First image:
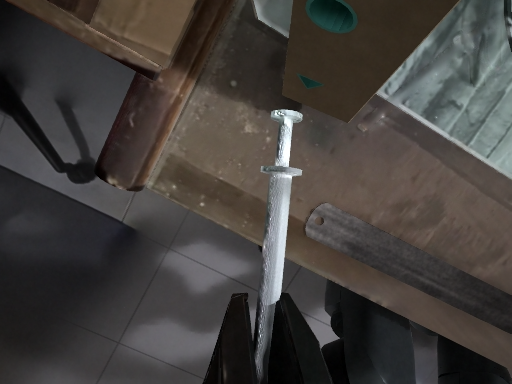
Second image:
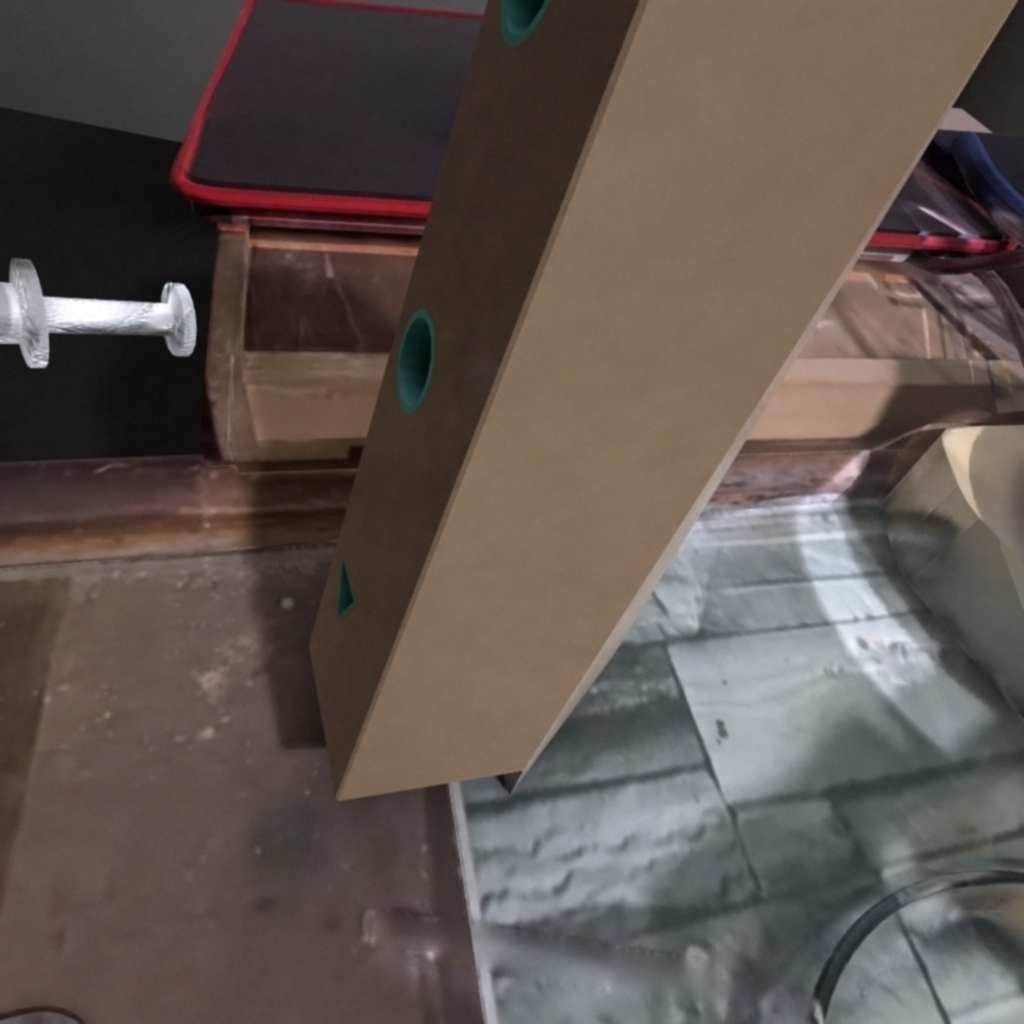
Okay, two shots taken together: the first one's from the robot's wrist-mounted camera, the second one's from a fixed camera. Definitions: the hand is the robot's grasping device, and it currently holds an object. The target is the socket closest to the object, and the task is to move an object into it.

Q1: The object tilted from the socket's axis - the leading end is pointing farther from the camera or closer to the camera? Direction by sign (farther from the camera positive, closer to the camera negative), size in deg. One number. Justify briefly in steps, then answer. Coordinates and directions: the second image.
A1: If it were straight, the object would be seen about 88° from end-on
It's seen about 72° from end-on
Its back end leans 88 - 72 = 16° closer to the camera, so its leading end points farther from the camera
Answer: 16
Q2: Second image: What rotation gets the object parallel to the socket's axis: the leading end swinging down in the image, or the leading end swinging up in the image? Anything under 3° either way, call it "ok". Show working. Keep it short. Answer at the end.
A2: Leading end at [183, 320]
20 mm back along its center line: [8, 313]
If it were straight, that would be at [7, 288]
The difference has a component of 24.7 px down in the image
At about 8.28 px/mm, that's 24.7 / 8.28 = 3.0 mm
Its back end leans asin(3.0 / 20) = 9° that way, so its leading end points up in the image
Answer: down
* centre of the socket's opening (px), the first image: [331, 15]
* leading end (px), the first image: [286, 114]
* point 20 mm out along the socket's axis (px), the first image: [305, 71]
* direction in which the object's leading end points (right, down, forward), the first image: [0.10, -0.99, 0.03]
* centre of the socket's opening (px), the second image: [414, 362]
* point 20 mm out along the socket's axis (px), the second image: [291, 339]
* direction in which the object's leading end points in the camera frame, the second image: [0.72, -0.16, 0.67]
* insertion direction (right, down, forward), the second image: [0.87, 0.06, 0.49]
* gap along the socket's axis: 34.8 mm
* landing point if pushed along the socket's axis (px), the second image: [414, 362]
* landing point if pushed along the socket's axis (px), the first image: [330, 15]
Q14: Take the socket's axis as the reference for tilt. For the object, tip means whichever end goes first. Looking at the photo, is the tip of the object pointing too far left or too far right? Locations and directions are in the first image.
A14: It's pointing too far left.
